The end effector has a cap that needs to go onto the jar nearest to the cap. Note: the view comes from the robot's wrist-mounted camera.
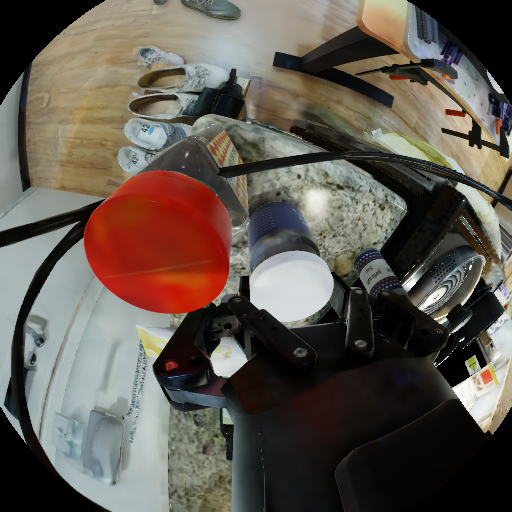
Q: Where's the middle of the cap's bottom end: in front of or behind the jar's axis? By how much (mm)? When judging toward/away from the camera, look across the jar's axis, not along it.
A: in front, 4 mm

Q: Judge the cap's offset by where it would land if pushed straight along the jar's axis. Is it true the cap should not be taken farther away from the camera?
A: No

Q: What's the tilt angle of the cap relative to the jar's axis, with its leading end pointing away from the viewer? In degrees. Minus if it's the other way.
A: 7

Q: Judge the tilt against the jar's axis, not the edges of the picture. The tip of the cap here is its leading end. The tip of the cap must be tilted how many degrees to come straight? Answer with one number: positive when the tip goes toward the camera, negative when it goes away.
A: +7°
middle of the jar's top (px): (288, 277)
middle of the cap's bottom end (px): (290, 285)
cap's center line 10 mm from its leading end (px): (292, 294)
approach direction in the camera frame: [-0.07, -0.65, 0.76]
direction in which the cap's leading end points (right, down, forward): [-0.03, -0.57, 0.82]
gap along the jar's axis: 12 mm
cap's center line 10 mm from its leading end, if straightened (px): (292, 295)
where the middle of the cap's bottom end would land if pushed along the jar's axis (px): (287, 274)
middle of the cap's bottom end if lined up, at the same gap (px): (291, 288)
